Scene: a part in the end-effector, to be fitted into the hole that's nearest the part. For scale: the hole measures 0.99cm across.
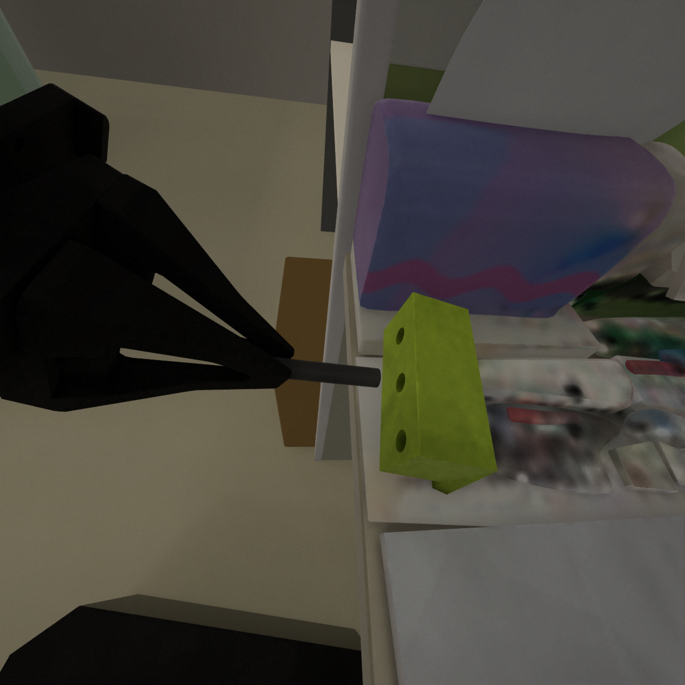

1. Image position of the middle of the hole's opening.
(400, 382)
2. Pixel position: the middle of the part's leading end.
(378, 378)
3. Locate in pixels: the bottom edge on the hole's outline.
(398, 392)
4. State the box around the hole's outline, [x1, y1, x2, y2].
[395, 373, 405, 392]
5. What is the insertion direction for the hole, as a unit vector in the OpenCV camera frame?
[0.95, 0.25, 0.19]
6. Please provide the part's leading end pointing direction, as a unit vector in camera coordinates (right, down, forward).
[0.98, 0.12, 0.16]
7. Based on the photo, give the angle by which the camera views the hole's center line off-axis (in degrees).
66°
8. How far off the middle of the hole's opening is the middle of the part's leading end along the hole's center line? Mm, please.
13 mm
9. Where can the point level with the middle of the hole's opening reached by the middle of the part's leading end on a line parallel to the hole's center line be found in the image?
(404, 384)
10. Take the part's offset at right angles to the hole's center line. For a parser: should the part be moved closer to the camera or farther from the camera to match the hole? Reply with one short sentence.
It should be moved farther from the camera.
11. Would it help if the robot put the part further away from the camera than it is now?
Yes
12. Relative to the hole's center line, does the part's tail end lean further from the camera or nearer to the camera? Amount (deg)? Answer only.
Further, 3°
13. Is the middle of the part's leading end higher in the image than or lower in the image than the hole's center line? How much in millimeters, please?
0 mm
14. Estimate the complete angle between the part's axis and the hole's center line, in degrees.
8°
